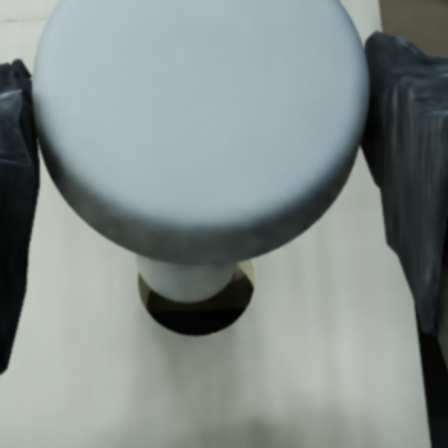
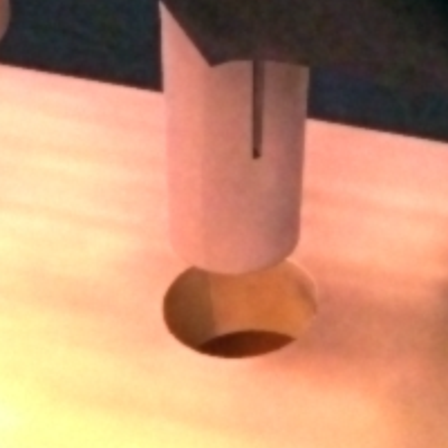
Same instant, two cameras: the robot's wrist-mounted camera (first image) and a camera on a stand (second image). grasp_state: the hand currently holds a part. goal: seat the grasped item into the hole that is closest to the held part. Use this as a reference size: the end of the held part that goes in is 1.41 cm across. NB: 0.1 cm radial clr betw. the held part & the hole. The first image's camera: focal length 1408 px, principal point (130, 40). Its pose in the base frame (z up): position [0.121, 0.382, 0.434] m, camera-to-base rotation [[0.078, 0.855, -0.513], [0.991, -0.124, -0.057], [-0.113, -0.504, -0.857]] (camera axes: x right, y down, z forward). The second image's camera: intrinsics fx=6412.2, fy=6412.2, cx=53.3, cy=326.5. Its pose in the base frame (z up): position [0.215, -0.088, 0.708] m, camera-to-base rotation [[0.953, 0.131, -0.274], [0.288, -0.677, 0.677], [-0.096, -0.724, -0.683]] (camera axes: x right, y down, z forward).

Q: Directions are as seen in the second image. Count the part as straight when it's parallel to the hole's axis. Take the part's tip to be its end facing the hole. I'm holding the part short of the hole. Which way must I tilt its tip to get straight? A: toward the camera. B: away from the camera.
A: B
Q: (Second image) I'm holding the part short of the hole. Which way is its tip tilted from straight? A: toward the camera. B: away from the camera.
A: A
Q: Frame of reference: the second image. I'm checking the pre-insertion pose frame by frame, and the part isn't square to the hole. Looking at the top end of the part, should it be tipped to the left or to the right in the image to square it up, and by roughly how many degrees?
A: To the left, about 5°
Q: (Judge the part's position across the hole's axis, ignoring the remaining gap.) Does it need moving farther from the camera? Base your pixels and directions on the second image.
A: Yes.
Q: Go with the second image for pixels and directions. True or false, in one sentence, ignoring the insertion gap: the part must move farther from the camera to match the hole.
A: True, it must move farther from the camera.
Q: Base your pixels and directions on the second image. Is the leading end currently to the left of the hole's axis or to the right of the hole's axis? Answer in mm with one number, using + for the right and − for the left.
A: 0
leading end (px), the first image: (186, 253)
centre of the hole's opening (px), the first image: (196, 278)
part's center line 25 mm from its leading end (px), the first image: (192, 184)
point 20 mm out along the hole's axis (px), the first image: (185, 222)
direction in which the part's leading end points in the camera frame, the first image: [0.01, 0.46, 0.89]
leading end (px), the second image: (233, 235)
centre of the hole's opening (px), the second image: (240, 303)
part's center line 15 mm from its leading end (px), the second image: (235, 120)
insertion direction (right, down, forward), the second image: [0.10, 0.72, 0.68]
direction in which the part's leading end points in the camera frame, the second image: [0.01, 0.78, 0.63]
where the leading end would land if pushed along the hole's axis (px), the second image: (241, 308)
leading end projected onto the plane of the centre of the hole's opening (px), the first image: (192, 281)
